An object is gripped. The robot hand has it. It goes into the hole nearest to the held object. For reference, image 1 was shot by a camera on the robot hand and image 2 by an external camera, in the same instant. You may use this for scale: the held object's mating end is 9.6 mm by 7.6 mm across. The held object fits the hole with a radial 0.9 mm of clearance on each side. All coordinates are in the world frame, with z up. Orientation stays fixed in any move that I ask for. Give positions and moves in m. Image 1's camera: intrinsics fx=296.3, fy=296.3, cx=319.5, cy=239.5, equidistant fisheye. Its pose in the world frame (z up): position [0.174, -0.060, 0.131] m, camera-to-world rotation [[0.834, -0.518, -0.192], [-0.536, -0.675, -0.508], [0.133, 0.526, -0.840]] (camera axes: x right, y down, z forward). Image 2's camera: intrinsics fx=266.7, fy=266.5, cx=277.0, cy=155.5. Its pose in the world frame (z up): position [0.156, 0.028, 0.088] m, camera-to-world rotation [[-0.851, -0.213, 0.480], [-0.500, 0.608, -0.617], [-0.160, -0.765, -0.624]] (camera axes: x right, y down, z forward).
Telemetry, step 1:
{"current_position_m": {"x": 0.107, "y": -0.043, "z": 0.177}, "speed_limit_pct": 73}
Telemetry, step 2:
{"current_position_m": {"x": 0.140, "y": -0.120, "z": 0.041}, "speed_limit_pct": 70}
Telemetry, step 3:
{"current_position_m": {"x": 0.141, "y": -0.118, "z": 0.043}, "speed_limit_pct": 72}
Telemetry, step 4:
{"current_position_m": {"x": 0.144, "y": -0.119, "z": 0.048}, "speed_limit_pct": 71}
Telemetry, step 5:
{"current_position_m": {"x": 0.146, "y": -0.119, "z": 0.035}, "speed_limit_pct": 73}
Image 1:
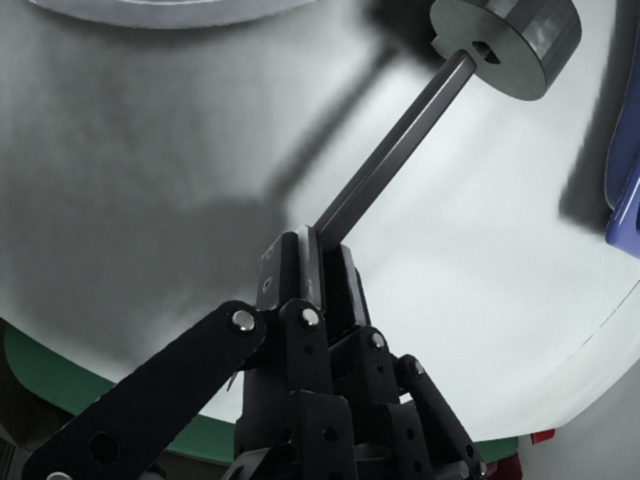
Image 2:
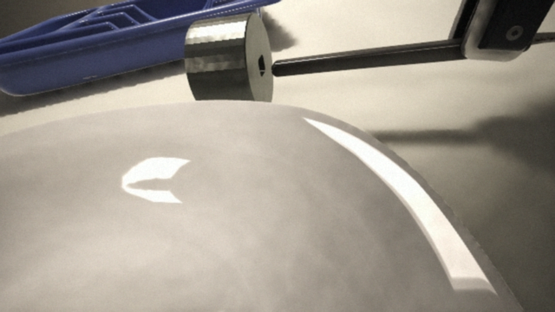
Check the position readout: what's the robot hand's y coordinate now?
-0.119
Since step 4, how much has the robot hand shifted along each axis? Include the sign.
{"x": 0.002, "y": 0.000, "z": -0.013}
